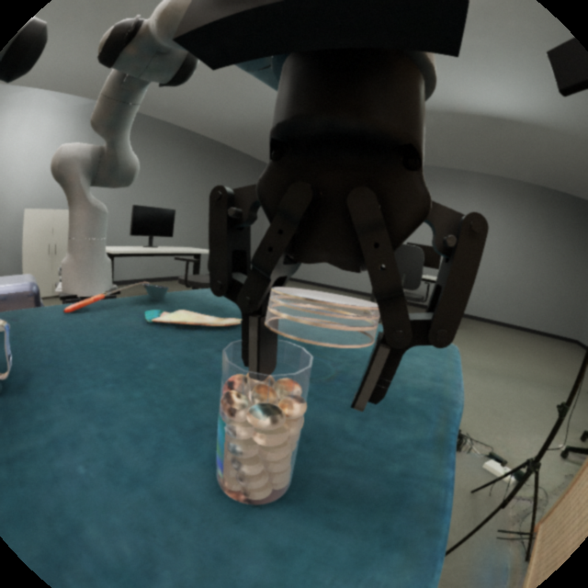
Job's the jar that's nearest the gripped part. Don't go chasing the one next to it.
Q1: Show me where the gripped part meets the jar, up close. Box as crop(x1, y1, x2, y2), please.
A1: crop(190, 230, 480, 520)
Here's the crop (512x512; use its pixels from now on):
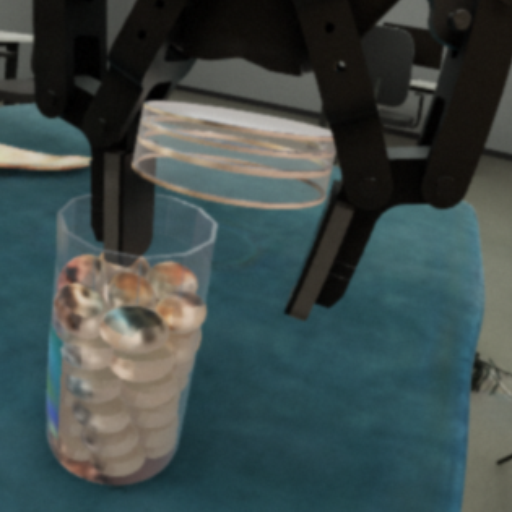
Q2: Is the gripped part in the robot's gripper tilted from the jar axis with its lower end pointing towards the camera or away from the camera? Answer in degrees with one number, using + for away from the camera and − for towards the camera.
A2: -6
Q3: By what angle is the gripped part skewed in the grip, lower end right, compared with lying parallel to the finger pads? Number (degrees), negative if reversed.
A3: 1
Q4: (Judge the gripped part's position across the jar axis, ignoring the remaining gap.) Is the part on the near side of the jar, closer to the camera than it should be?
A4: Yes
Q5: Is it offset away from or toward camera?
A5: Toward
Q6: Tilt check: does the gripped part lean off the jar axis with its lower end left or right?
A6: Left
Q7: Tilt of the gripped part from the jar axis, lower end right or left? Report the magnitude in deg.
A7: Left, 2°
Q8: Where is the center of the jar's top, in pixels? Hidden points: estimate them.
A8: (138, 219)
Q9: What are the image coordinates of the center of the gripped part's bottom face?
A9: (229, 178)
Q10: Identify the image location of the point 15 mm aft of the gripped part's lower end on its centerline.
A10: (238, 126)
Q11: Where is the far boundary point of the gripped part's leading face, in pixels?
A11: (223, 160)
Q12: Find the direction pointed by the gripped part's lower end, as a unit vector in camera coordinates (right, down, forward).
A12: [-0.16, 0.98, 0.09]
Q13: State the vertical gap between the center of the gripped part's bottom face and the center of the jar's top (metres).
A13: 0.018 m
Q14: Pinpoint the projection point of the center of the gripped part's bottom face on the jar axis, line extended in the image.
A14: (143, 163)
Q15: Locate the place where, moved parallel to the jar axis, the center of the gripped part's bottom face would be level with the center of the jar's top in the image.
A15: (220, 235)
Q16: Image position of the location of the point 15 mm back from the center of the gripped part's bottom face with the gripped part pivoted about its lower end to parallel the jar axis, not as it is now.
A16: (236, 127)
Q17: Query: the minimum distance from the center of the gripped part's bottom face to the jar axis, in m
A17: 0.025 m
